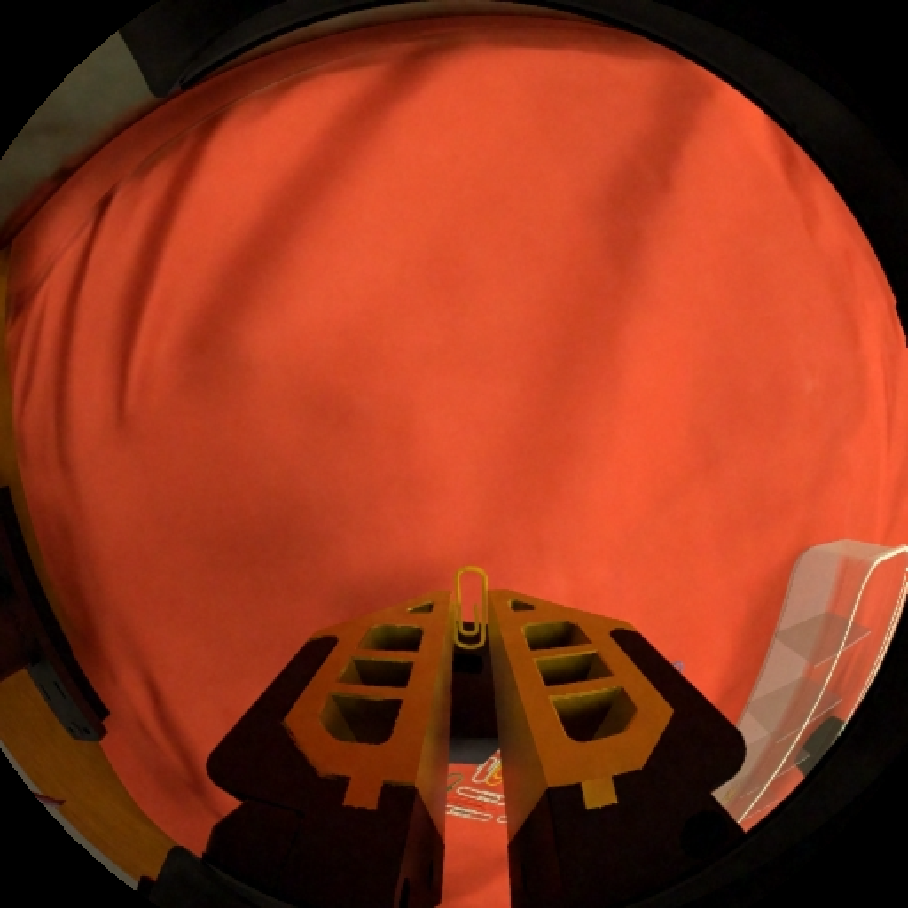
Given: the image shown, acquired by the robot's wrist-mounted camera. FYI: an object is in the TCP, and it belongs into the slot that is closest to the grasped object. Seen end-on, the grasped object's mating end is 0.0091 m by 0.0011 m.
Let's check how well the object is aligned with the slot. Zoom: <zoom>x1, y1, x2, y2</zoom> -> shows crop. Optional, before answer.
<zoom>400, 540, 580, 720</zoom>
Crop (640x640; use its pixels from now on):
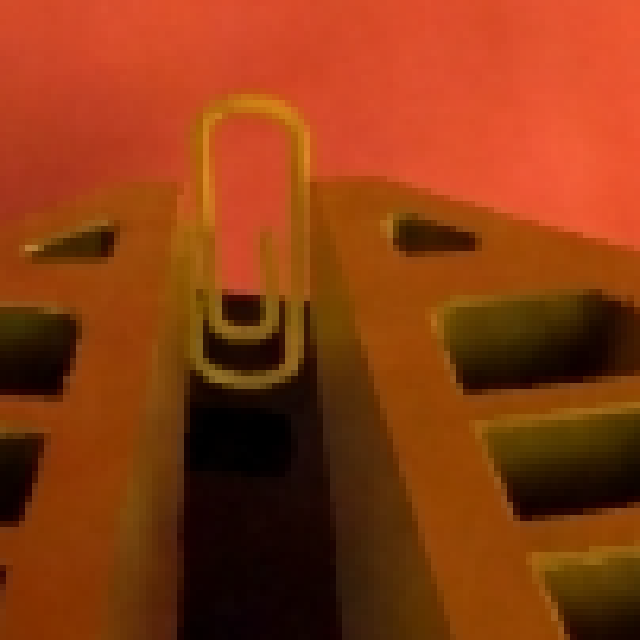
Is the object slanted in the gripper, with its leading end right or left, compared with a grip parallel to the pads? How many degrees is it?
Right, 1 degree
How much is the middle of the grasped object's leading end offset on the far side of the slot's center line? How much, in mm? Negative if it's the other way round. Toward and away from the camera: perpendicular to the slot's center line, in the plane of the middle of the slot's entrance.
5
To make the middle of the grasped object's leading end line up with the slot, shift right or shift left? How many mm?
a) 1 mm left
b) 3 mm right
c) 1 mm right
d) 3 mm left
a
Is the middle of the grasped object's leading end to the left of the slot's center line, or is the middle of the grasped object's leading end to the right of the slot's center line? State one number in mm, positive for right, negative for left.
1
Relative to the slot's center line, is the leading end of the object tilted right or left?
Right
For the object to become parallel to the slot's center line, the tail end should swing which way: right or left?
Right
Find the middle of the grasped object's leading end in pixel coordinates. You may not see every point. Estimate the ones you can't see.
[245, 384]
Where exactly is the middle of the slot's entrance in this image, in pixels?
[208, 437]
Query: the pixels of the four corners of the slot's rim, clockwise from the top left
[122, 396], [295, 413], [296, 477], [117, 460]
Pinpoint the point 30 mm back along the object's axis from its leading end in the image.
[236, 147]
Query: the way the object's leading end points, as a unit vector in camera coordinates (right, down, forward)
[0.05, 0.88, 0.47]
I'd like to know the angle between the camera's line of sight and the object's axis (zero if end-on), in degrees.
32 degrees
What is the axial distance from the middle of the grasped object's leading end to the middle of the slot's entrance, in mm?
2 mm
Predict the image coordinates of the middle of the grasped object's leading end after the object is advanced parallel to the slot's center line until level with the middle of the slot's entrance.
[241, 396]
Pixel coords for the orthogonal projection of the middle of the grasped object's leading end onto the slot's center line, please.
[212, 426]
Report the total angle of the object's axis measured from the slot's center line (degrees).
12 degrees
